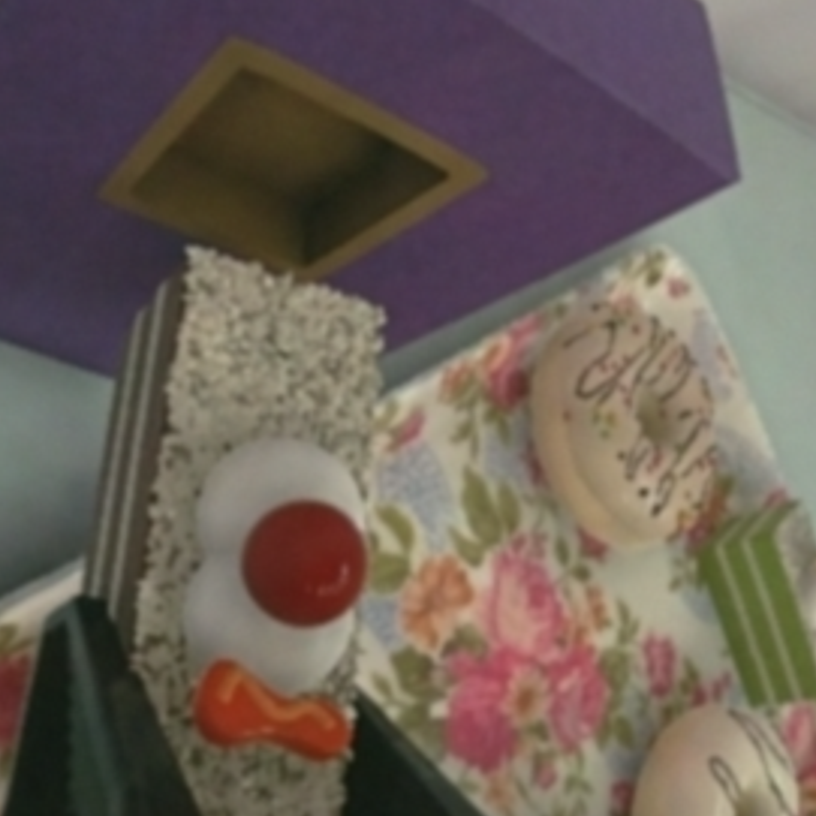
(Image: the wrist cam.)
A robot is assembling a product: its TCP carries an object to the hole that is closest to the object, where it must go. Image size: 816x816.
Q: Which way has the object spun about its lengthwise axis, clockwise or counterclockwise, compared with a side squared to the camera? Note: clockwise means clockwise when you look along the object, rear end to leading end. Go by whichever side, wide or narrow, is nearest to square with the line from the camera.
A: Clockwise

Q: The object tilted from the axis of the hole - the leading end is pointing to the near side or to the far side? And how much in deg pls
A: 1 degree to the far side

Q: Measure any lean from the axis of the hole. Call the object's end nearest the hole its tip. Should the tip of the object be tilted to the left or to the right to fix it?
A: The tip should be tilted to the right.

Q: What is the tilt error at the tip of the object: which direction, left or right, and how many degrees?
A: Left, 2°

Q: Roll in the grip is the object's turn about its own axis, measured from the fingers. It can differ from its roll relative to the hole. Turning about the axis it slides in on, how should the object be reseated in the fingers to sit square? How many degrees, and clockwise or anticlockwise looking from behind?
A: 7 degrees clockwise

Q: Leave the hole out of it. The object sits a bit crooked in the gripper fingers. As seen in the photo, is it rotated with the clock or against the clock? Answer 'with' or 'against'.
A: against

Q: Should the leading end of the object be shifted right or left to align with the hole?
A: Right

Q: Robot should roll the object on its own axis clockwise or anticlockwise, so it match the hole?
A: clockwise

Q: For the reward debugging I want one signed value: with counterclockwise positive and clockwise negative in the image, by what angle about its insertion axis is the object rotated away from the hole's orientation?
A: 7°

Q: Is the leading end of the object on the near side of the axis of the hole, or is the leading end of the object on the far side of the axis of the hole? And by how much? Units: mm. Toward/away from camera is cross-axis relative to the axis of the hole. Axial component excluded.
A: 14 mm to the far side

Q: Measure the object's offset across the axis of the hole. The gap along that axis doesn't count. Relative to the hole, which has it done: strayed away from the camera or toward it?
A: away

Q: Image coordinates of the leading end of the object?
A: [245, 315]

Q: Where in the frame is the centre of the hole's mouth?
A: [280, 181]

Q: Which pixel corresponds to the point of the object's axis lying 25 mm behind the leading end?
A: [226, 484]

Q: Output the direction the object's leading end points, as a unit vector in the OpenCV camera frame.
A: [0.10, -0.88, 0.46]

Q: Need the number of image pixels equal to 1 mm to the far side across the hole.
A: 4.2

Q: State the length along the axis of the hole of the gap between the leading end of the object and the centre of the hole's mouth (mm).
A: 14

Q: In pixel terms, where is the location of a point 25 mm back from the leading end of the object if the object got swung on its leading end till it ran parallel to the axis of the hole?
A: [221, 483]
